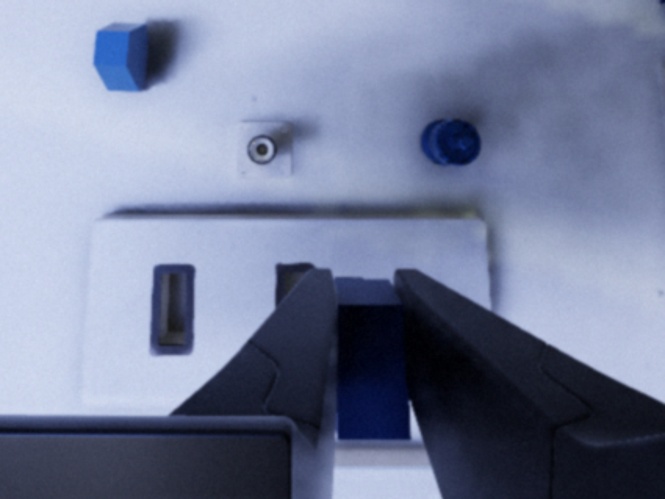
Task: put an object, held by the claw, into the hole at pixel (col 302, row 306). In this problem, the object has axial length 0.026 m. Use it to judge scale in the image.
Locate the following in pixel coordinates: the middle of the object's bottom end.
(353, 317)
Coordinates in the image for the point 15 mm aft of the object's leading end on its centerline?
(363, 344)
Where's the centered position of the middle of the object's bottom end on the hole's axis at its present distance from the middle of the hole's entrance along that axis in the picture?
(306, 360)
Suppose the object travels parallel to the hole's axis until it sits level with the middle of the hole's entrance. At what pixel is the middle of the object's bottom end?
(337, 274)
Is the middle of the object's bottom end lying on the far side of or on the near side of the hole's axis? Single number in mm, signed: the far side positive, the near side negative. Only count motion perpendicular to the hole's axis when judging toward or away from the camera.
-6
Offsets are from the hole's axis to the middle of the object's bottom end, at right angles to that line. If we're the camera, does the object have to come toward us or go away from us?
away from us
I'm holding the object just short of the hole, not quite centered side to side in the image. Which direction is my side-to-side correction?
Leftward.
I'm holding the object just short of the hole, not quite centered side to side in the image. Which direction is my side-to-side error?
Rightward.
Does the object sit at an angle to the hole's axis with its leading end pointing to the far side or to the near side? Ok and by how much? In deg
1° to the near side
